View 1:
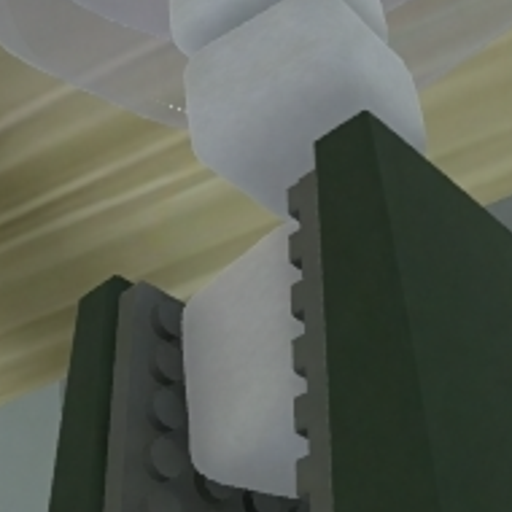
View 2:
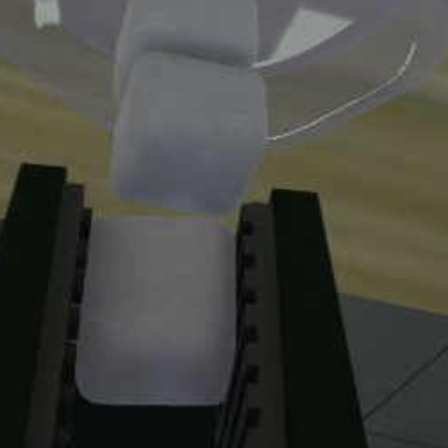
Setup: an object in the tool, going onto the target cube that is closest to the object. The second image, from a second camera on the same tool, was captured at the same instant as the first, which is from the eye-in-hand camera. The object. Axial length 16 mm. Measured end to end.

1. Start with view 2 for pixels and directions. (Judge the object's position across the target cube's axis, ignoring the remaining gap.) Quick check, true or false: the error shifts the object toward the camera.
True
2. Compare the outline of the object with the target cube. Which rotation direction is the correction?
Clockwise
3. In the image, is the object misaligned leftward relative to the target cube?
Yes
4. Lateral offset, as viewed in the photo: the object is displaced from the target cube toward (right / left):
Left
